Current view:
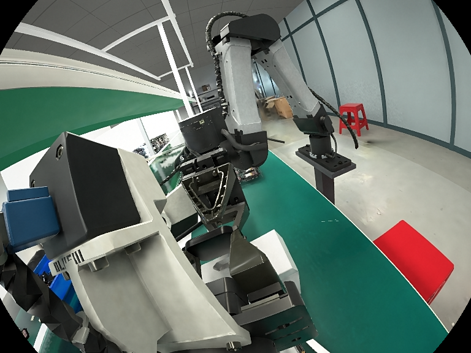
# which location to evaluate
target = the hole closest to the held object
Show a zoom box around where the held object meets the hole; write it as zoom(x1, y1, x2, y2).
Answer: zoom(170, 180, 290, 300)
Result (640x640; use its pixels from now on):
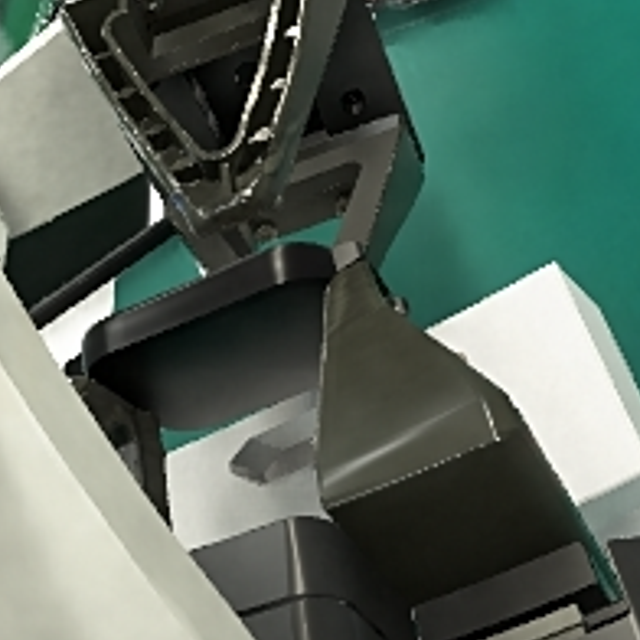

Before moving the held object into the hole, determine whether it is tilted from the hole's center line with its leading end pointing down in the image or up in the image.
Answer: Down

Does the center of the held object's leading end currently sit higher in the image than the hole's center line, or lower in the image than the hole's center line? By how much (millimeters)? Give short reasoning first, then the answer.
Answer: Leading end at (285, 384), hole at (344, 421)
Gap along the axis ≈ 25.4 mm
Pushed straight in, it lands at (350, 411)
Its miss has a component of 12.4 px up in the image
Scale that way ≈ 4.79 px/mm
Offset = 12.4 / 4.79 = 2.6 mm
So: Higher, 2.6 mm

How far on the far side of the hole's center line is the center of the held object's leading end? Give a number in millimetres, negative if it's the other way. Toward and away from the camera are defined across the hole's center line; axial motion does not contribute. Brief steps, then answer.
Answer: Leading end at (285, 384), hole at (344, 421)
Gap along the axis ≈ 25.4 mm
Pushed straight in, it lands at (350, 411)
Its miss has a component of 1.7 px toward the camera
Scale that way ≈ 4.23 px/mm
Offset = 1.7 / 4.23 = 0.4 mm
So: -0.4

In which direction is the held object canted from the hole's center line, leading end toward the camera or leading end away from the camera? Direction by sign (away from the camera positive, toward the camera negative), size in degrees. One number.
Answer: 4

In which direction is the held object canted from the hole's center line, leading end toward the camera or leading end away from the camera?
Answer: Away

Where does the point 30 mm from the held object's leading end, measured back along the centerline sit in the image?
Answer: (207, 321)

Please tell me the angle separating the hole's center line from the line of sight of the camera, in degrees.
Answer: 31°

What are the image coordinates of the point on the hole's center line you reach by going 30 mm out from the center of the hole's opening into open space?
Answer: (264, 390)

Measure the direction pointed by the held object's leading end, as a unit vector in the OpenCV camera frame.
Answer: [0.36, 0.65, 0.67]

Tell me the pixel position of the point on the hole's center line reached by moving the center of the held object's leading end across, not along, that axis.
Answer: (278, 396)
